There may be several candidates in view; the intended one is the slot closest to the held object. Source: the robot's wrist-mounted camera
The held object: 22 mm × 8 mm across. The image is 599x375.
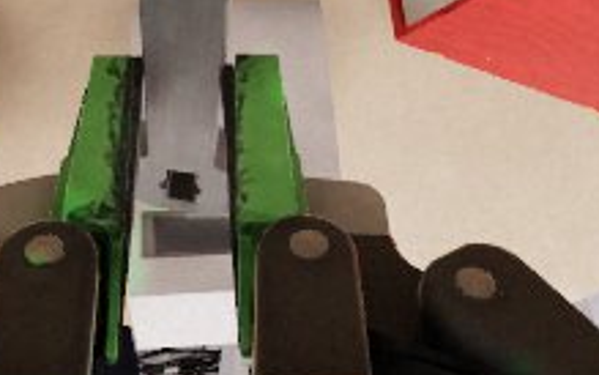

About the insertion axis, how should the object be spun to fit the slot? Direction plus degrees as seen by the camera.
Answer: CCW 12°
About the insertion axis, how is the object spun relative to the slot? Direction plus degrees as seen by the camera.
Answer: CW 12°
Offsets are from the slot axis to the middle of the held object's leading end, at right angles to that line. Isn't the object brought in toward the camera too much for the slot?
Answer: Yes
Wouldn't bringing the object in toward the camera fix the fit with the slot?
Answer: No
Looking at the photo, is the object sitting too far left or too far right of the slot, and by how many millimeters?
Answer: Too far left, 3.9 mm
